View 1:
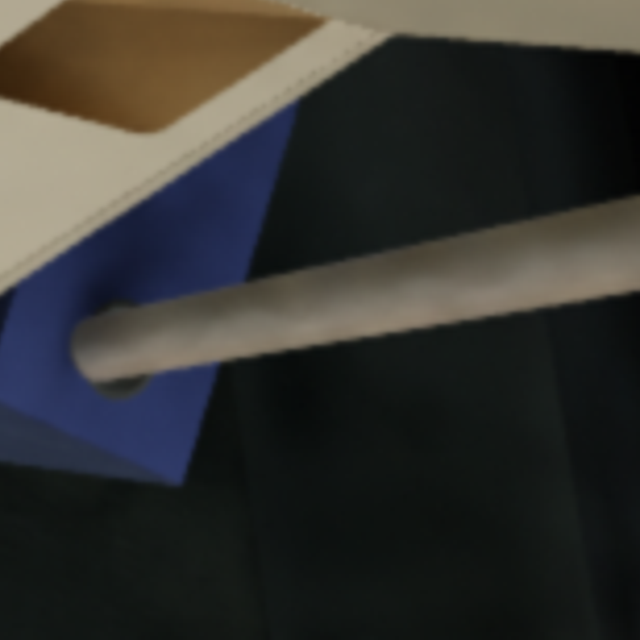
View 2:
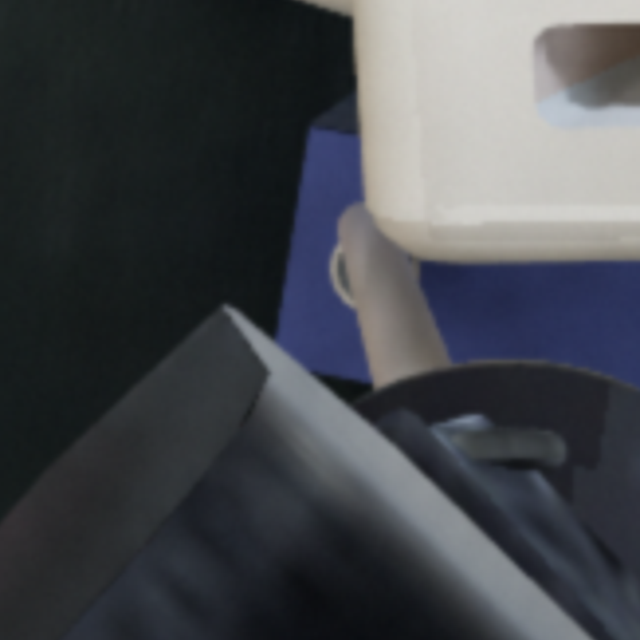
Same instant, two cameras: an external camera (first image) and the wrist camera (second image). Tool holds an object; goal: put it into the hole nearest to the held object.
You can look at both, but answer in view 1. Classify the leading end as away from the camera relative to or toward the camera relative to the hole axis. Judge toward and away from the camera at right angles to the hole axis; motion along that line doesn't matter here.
toward
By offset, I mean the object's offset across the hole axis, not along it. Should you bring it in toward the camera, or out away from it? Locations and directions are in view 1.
Out away from it
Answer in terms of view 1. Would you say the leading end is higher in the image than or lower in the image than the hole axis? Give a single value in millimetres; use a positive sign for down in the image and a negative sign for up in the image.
0.3
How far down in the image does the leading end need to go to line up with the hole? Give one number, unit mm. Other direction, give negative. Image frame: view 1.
-0.3
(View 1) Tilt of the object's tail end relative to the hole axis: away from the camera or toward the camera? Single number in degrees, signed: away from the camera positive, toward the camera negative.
6.0
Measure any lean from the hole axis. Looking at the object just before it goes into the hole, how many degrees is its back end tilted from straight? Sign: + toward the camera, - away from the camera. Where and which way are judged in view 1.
-6.0°
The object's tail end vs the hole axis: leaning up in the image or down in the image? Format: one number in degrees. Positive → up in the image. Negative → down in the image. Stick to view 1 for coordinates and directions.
11.2
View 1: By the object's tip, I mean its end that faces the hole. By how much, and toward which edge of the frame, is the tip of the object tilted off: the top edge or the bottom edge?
11.2° toward the bottom edge
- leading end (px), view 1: [84, 351]
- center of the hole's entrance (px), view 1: [120, 349]
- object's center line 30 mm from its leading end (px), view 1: [527, 265]
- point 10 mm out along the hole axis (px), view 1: [239, 359]
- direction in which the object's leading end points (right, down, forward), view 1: [-0.63, 0.17, 0.76]
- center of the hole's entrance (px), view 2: [374, 269]
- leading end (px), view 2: [364, 226]
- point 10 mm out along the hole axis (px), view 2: [352, 294]
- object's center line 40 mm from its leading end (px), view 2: [419, 395]
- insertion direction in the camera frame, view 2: [0.14, -0.03, 0.99]
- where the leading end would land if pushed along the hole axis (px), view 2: [365, 225]
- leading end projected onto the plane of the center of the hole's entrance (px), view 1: [80, 351]
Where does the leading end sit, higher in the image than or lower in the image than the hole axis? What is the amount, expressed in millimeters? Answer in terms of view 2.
higher, 2.8 mm
